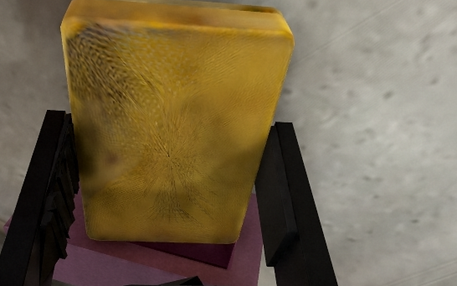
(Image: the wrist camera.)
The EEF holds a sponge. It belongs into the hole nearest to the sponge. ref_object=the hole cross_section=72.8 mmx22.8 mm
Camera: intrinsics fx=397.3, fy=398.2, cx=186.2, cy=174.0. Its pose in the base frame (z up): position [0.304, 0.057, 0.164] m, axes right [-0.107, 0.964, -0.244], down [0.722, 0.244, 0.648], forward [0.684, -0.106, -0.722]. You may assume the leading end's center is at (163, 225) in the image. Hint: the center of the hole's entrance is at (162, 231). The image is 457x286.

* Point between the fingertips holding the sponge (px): (170, 143)
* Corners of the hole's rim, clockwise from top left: (102, 197), (238, 233), (230, 270), (83, 230)
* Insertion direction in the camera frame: [-0.11, 0.72, 0.68]
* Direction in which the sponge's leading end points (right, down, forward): [-0.09, 0.73, 0.68]
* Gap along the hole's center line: 1.3 mm

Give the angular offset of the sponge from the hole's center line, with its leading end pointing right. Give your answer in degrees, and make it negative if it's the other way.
+1

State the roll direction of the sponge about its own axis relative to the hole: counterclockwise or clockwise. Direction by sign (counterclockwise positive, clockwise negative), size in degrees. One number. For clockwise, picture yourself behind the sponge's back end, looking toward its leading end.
+16

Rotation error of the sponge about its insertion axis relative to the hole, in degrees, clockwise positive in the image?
-16

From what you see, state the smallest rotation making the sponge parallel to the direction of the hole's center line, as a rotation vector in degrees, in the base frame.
[0, 0, -1]

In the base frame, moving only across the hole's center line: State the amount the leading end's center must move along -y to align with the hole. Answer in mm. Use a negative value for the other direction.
-0.6

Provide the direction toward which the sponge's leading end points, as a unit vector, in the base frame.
[1.00, 0.02, 0.00]

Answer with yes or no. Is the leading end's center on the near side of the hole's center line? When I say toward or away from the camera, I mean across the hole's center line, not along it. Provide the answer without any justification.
No

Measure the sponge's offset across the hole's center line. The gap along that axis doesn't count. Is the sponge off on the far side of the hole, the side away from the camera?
Yes

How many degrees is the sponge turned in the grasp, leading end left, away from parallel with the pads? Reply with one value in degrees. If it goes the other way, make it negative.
0
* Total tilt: 1°
